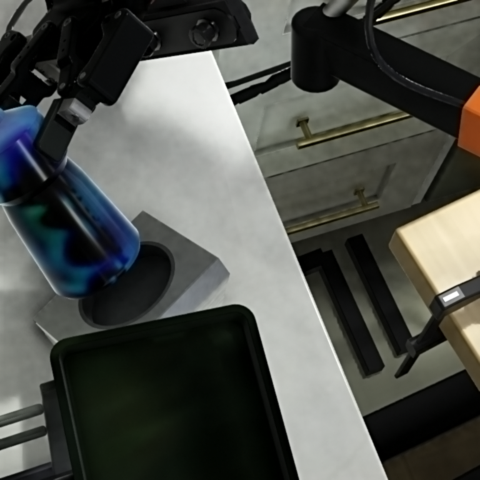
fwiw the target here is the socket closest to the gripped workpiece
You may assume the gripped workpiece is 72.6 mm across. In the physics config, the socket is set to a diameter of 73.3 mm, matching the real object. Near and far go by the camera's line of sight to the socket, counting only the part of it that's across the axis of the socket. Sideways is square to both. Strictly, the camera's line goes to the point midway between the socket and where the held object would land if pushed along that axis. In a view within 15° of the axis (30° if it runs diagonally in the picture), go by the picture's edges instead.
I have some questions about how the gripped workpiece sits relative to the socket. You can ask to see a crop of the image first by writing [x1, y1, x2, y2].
[0, 80, 280, 360]
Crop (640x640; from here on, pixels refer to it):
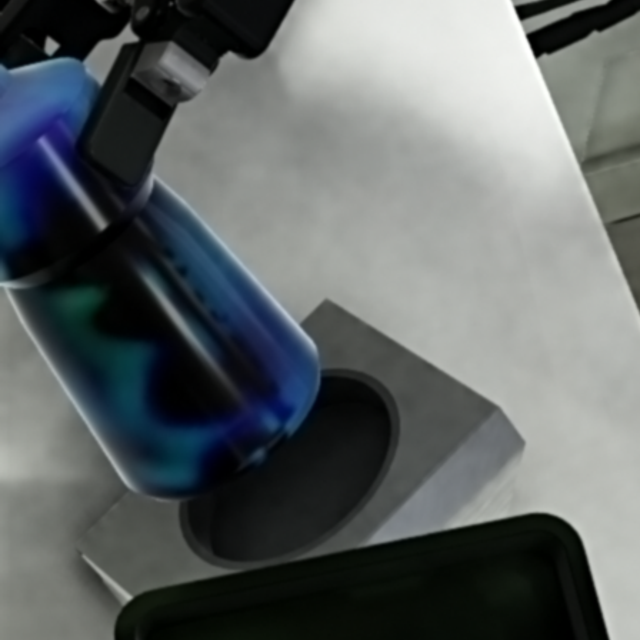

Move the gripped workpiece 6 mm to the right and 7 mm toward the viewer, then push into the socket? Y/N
No. Tilt the gripped workpiece's tail end 10° toward the viewer, pivoting on its leading end. Then make that move, and guide it straight in.

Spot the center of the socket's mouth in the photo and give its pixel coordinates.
(288, 466)

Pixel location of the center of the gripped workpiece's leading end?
(228, 424)

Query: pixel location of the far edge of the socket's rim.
(242, 412)

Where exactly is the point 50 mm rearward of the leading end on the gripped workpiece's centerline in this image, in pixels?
(138, 307)

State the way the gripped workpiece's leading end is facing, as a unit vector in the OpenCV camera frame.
[0.49, 0.72, 0.50]

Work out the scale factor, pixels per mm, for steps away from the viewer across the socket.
2.0

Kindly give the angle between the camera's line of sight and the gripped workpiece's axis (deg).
63°

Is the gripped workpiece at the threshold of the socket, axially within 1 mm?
No

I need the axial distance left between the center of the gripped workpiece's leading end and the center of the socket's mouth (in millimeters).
22 mm

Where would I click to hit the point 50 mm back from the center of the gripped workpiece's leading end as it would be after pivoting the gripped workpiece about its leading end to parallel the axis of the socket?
(143, 321)

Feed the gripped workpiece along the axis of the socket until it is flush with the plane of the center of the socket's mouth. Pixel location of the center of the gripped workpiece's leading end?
(264, 467)
